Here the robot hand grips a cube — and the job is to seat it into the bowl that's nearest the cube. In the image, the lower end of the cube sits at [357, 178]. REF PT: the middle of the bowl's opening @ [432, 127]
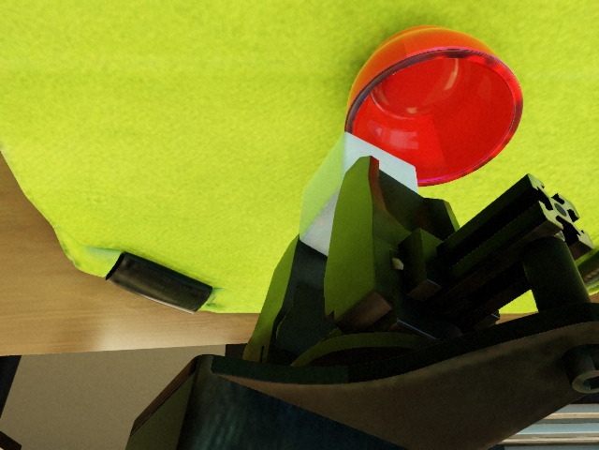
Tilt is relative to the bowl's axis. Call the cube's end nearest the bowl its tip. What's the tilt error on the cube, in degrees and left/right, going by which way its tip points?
3° right
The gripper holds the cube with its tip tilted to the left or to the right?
The tip is tilted to the right.
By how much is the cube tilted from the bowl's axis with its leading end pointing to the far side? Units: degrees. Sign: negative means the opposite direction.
10
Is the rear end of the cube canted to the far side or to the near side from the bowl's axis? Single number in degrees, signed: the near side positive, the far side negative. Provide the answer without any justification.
10
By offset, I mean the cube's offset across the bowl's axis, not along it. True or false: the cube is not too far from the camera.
False
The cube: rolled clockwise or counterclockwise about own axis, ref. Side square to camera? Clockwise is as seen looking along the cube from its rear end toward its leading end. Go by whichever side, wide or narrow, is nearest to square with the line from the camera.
clockwise
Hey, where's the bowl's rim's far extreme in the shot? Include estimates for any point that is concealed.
[437, 180]
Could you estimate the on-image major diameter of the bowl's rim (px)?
166 px
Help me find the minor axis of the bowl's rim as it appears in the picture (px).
117 px
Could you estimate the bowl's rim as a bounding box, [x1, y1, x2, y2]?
[353, 58, 513, 182]
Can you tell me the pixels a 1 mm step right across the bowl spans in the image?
3.8
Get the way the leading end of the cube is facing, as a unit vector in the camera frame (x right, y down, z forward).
[0.09, -0.67, 0.74]
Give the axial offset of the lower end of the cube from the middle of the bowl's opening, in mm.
3.7 mm
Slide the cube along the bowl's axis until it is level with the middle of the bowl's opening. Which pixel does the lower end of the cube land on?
[356, 168]
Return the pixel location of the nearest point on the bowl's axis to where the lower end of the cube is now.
[434, 137]
